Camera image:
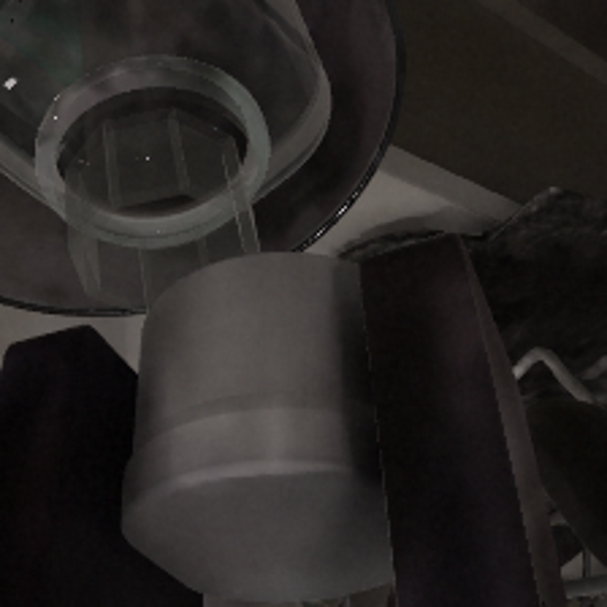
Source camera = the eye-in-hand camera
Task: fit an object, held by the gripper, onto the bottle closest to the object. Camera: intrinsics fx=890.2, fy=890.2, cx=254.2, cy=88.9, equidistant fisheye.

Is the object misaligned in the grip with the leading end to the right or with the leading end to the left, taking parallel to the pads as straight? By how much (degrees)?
0.0°
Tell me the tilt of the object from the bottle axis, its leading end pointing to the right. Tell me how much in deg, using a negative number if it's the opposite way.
10.1
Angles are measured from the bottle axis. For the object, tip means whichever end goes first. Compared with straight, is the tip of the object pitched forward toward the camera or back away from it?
The tip is pitched back away from the camera.
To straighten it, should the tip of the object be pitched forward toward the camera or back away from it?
The tip should be pitched forward toward the camera.
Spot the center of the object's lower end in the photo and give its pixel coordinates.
(280, 343)
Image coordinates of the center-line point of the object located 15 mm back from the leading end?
(284, 502)
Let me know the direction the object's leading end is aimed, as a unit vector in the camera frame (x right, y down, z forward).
[0.00, -0.59, 0.81]
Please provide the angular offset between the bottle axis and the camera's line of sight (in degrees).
47.2°
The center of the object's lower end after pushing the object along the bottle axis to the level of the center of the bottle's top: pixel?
(254, 243)
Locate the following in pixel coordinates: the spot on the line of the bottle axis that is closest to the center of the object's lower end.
(182, 358)
